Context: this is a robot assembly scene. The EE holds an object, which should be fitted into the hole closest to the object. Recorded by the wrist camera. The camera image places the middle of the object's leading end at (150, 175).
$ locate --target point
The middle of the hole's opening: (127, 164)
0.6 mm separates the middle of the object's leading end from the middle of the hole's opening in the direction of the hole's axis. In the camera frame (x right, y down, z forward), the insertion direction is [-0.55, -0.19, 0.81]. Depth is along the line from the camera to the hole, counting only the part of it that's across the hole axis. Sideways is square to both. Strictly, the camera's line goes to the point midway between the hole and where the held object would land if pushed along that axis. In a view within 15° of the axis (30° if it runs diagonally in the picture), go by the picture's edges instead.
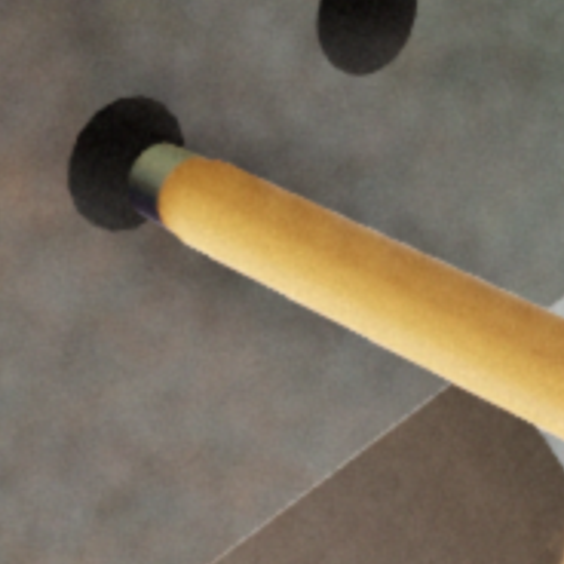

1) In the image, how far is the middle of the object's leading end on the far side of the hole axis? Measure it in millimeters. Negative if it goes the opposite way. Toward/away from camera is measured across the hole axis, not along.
2
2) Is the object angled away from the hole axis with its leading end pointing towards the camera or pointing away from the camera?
Towards
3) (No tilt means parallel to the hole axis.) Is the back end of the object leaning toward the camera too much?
No
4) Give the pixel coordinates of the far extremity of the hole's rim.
(176, 188)
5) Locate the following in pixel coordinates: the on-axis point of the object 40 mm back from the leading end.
(484, 338)
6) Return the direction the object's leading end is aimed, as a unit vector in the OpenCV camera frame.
[-0.59, -0.21, 0.78]
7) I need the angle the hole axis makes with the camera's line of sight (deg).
37.5°
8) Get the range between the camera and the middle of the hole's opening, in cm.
17.6 cm
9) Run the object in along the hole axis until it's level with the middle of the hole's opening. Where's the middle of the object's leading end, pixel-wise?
(146, 173)
